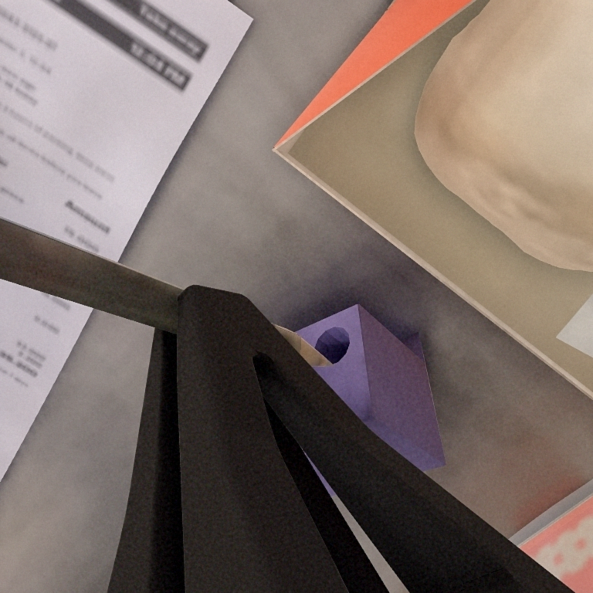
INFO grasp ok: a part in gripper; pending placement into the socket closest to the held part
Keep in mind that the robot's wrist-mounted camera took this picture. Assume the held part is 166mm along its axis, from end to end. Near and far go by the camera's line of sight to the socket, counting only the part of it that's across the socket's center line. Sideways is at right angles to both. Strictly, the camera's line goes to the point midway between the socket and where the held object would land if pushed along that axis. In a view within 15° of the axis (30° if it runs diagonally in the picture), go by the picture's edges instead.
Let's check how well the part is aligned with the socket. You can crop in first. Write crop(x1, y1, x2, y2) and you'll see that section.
crop(250, 290, 440, 480)
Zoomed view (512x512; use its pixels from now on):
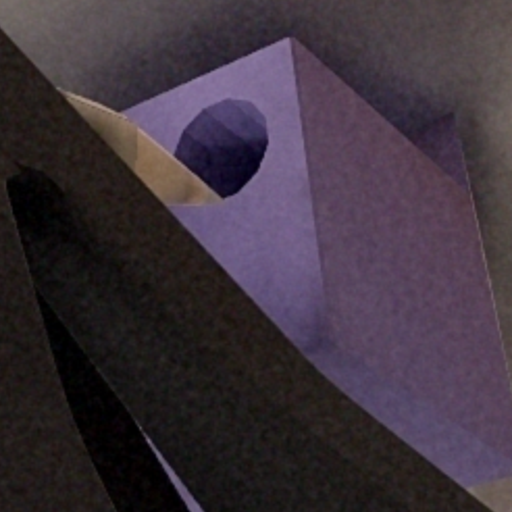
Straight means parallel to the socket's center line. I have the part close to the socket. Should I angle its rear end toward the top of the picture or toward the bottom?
Top
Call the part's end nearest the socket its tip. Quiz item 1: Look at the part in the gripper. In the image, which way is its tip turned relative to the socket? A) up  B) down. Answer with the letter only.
A
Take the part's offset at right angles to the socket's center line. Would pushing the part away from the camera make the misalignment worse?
No
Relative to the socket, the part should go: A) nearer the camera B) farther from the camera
B
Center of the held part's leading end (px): (228, 203)
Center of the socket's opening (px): (219, 150)
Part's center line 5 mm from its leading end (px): (191, 190)
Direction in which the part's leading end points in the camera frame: [0.65, 0.30, 0.69]
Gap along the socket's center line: 6.0 mm
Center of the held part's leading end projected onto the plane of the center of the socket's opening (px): (266, 231)
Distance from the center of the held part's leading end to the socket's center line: 10.7 mm
